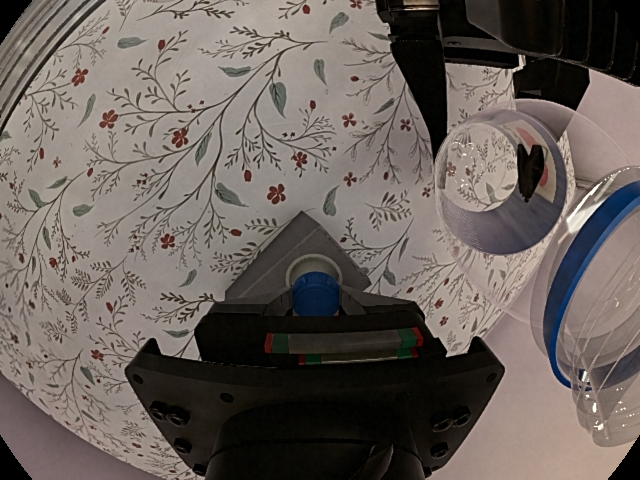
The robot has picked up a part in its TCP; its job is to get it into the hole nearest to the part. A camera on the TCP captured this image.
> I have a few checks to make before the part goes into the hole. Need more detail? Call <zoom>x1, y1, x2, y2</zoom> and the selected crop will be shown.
<zoom>290, 250, 400, 360</zoom>
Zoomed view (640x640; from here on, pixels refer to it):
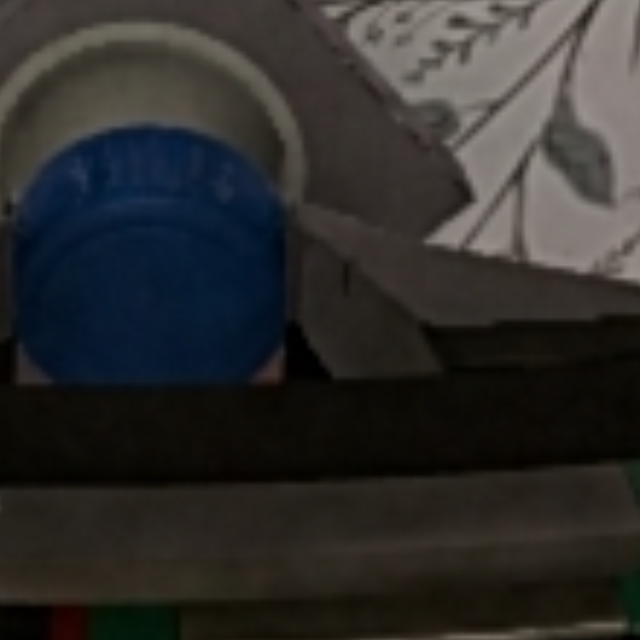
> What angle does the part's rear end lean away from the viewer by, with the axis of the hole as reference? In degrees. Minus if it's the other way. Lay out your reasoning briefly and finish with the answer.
If it were straight, the part would be seen about 27° from end-on
It's seen about 37° from end-on
Its rear end leans 37 - 27 = 10° away from the viewer, so its leading end points toward the viewer
Answer: 10
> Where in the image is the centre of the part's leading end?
(150, 242)
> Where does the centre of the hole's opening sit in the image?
(139, 178)
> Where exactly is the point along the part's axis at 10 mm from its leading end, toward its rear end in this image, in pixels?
(149, 300)
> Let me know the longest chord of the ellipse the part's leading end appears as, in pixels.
280 px
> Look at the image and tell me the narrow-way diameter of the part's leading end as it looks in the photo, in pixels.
223 px
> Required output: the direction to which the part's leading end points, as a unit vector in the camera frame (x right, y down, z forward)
[0.00, -0.42, 0.91]
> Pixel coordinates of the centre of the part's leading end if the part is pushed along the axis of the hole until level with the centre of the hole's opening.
(153, 180)
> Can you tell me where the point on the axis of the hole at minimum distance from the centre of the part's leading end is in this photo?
(134, 240)
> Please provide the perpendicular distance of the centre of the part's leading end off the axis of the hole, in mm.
1.7 mm
